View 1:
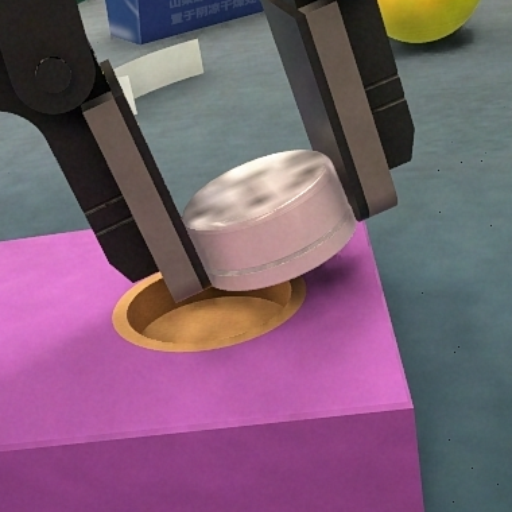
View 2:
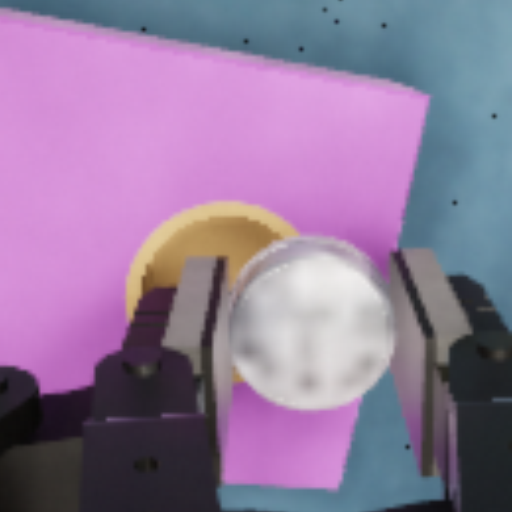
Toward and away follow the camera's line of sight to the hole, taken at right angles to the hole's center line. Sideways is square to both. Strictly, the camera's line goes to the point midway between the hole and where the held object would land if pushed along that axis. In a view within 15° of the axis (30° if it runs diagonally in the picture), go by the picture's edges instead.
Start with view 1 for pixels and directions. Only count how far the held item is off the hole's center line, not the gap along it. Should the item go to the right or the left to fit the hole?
It should go to the left.
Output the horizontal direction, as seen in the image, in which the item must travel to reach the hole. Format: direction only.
left
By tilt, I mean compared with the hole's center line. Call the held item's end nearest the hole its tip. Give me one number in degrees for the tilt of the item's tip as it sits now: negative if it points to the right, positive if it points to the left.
-12°
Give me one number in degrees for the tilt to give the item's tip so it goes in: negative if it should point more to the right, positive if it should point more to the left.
+12°
